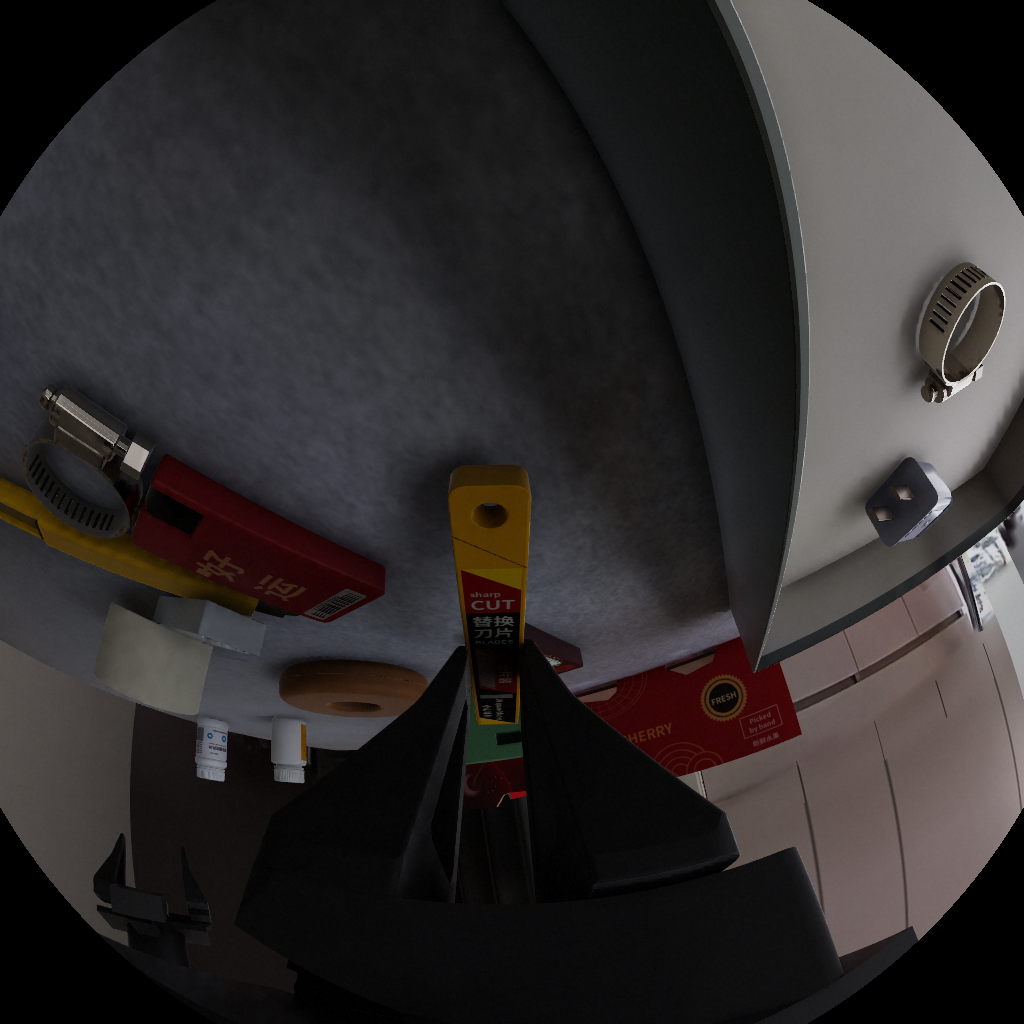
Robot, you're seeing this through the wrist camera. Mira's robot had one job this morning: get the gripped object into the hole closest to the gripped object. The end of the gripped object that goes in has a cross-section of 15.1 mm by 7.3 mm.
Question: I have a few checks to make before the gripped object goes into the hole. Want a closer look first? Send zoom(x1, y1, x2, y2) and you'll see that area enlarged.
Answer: zoom(440, 640, 570, 770)
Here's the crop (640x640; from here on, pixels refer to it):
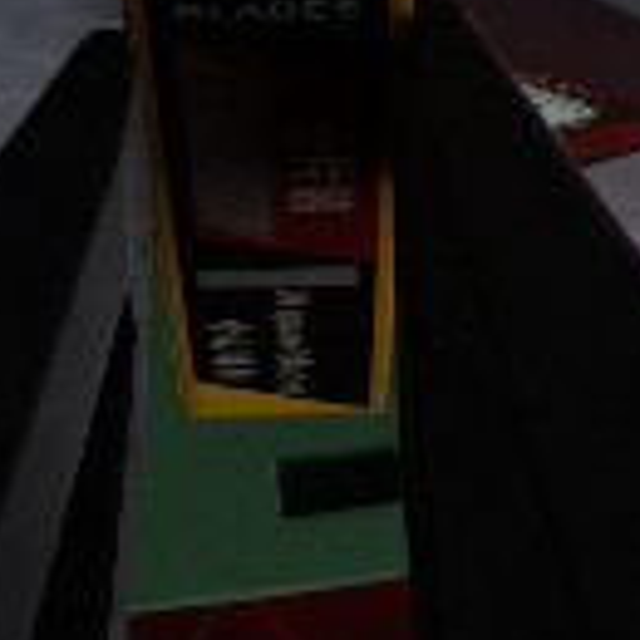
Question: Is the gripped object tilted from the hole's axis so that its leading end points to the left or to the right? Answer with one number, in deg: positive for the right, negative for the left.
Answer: -2
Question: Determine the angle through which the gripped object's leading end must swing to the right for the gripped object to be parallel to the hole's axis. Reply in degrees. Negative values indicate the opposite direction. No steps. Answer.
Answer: 2
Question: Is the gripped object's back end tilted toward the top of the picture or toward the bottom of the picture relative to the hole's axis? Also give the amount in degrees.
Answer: 15 degrees up
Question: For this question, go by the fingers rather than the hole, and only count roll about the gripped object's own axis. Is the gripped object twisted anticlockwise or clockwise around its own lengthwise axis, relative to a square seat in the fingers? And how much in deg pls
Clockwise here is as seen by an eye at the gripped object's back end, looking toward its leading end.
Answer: 2 degrees anticlockwise
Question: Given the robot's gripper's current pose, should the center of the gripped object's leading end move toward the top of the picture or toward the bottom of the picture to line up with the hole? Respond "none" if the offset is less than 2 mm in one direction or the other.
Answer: none
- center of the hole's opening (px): [337, 480]
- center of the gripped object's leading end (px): [283, 375]
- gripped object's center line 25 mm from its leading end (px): [277, 230]
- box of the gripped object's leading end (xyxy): [183, 330, 386, 419]
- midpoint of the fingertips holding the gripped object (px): [271, 91]
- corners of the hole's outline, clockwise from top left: [270, 459], [394, 440], [404, 501], [279, 519]
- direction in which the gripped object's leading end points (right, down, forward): [-0.01, 0.79, 0.62]
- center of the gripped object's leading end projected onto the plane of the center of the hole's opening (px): [337, 485]
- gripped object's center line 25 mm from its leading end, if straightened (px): [259, 325]
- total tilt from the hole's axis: 16 degrees
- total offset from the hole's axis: 0.7 mm
